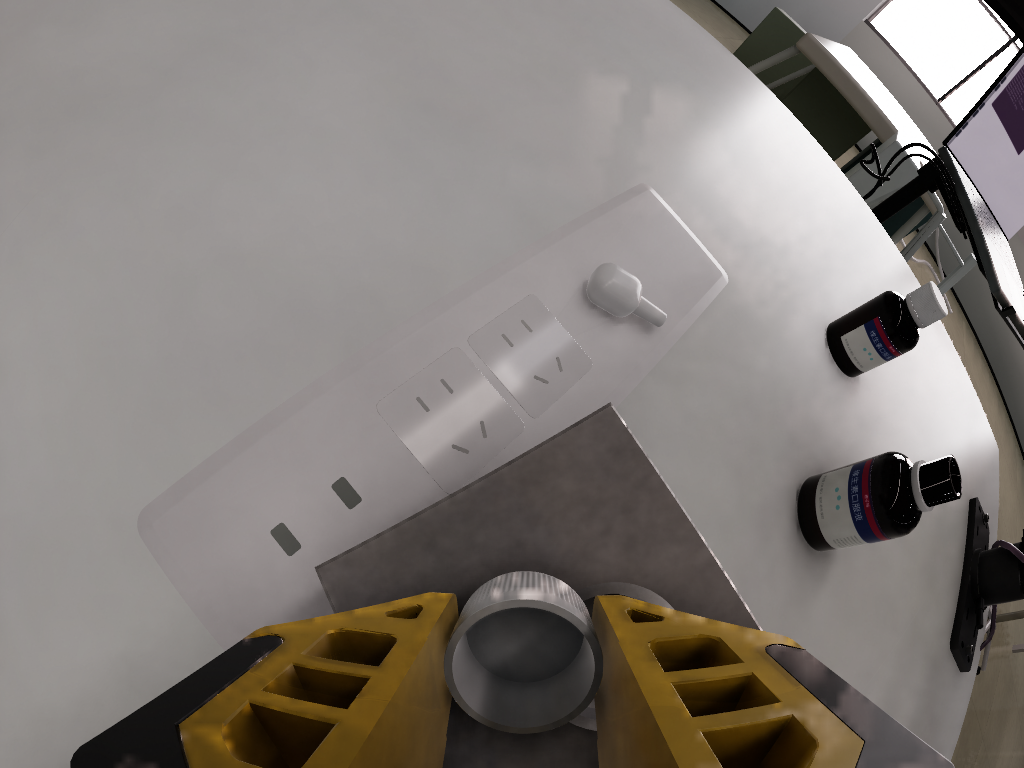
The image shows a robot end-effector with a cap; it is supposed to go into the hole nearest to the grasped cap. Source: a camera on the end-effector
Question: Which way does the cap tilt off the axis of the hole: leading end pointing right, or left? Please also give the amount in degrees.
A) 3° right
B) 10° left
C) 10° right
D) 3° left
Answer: D

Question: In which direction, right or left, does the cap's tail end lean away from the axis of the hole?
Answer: right

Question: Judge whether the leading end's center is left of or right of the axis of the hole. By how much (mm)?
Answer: left, 18.5 mm

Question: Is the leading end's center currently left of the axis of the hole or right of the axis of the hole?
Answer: left

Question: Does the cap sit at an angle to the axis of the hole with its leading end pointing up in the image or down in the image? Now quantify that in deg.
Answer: up, 18°

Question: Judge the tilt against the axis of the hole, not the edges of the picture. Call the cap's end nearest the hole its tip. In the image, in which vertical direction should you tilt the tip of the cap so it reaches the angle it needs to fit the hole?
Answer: Down

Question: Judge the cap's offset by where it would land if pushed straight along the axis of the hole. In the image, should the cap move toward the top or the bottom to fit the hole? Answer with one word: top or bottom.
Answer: bottom

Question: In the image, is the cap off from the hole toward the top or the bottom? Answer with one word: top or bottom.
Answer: top
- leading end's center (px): [525, 629]
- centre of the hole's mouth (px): [612, 658]
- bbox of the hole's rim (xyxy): [544, 594, 678, 720]
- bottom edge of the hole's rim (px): [612, 720]
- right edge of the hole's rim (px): [678, 652]
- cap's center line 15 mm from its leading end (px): [523, 659]
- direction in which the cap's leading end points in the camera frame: [0.04, 0.12, 0.99]
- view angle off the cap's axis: 22°

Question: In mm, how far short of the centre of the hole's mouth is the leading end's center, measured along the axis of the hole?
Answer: Hard to tell when looking along the axis: probably 1 to 13 mm. A look from the side would settle it.
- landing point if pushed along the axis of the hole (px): [527, 627]
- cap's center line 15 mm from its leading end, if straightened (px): [518, 636]
